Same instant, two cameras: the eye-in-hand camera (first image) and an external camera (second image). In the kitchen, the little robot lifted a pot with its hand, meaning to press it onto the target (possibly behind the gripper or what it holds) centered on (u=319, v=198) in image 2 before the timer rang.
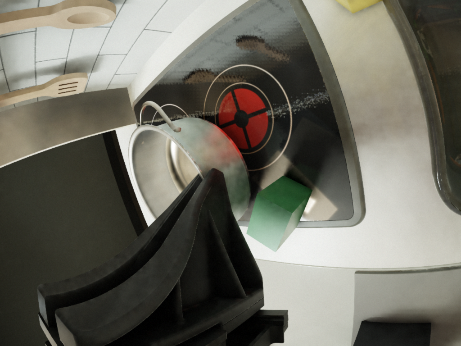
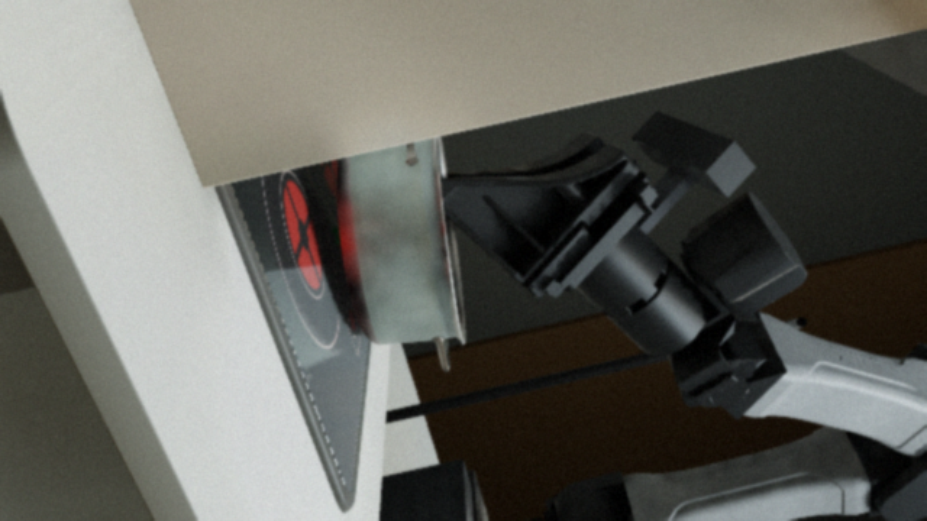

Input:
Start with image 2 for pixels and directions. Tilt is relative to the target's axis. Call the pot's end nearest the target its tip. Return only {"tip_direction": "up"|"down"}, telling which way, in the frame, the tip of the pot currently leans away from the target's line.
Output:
{"tip_direction": "up"}

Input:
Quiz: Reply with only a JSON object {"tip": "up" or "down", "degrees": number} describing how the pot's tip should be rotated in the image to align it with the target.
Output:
{"tip": "down", "degrees": 6}

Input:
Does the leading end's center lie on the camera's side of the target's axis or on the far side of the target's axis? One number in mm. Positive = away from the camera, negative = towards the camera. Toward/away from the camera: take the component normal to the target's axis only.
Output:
16.0

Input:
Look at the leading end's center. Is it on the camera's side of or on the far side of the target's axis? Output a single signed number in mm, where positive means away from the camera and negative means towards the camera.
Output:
16.0

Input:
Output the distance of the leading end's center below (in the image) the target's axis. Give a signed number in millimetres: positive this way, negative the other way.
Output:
27.7

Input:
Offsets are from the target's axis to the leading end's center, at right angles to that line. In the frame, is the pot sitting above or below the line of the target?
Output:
Below

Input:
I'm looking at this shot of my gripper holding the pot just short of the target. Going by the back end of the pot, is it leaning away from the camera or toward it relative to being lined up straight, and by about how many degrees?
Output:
Away from the camera, 2°

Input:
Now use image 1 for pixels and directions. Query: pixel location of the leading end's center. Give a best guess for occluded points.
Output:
[207, 170]

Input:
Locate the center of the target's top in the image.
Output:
[200, 139]

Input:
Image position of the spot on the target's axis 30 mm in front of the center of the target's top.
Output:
[177, 145]

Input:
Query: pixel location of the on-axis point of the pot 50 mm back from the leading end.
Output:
[167, 194]

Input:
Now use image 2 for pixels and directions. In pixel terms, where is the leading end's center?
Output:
[353, 243]

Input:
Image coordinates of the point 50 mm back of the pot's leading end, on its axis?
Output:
[446, 232]

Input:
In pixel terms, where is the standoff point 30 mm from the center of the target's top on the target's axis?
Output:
[374, 184]

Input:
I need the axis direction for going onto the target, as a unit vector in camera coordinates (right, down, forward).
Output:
[-0.97, 0.23, 0.07]

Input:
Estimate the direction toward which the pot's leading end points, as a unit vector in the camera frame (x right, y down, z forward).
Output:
[-0.99, 0.12, 0.03]

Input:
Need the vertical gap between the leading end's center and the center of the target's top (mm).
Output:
9.0 mm

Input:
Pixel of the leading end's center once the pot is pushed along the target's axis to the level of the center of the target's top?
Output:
[337, 247]

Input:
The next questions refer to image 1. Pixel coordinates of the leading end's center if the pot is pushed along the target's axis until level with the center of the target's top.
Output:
[213, 168]

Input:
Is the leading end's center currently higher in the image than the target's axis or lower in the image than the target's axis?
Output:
lower

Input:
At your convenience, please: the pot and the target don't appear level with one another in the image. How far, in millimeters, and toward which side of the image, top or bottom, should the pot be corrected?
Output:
Toward the top, 31.6 mm

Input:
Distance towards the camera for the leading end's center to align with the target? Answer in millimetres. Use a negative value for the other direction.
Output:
-4.8

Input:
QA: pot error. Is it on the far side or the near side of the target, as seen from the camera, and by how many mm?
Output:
Near side, 4.8 mm
